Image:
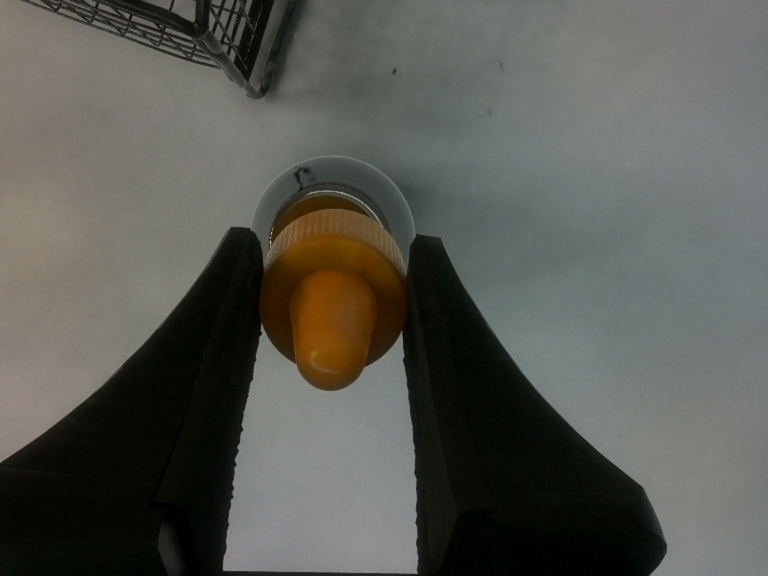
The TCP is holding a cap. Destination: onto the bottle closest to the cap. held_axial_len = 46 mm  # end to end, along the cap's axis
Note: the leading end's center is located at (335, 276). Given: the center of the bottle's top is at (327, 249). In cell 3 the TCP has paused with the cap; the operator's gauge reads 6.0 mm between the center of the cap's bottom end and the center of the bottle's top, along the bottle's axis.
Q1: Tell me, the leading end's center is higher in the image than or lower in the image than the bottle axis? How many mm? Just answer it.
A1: lower, 6 mm

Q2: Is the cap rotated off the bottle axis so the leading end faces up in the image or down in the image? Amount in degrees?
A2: up, 14°

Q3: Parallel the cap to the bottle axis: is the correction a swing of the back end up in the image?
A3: yes
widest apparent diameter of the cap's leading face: 140 px
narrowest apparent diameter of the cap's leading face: 131 px
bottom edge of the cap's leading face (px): (336, 339)
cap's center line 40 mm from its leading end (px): (331, 353)
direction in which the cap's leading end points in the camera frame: [-0.05, -0.34, 0.94]
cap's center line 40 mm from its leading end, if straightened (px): (330, 298)
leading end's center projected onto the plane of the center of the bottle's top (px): (335, 273)
